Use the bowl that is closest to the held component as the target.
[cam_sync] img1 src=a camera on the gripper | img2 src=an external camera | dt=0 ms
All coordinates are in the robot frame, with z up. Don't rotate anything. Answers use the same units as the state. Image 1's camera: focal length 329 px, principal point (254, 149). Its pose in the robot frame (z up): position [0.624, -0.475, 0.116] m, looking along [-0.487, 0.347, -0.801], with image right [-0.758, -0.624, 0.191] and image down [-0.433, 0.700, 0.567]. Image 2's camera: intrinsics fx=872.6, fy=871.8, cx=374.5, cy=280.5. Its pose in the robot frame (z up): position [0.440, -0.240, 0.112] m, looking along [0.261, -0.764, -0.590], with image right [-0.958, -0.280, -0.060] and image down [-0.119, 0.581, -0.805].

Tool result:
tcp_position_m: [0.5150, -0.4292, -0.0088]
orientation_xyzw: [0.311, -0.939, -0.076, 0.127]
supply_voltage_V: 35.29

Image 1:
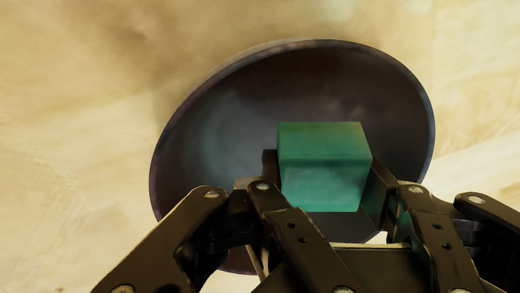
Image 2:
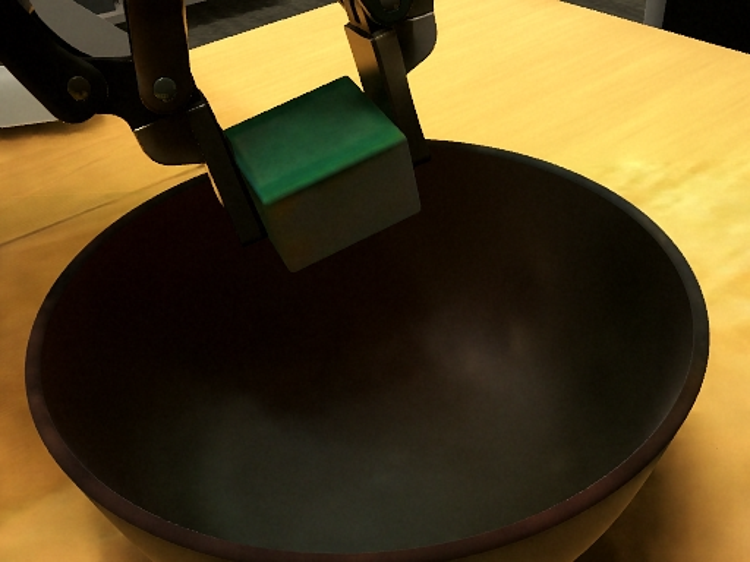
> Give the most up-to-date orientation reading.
[0.311, -0.939, -0.076, 0.127]

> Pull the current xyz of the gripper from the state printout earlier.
[0.5150, -0.4292, -0.0088]

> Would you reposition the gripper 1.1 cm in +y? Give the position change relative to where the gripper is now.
[0.0000, 0.0110, 0.0000]

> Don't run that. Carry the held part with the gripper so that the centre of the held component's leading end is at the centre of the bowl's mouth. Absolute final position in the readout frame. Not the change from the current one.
[0.4981, -0.4036, -0.0157]
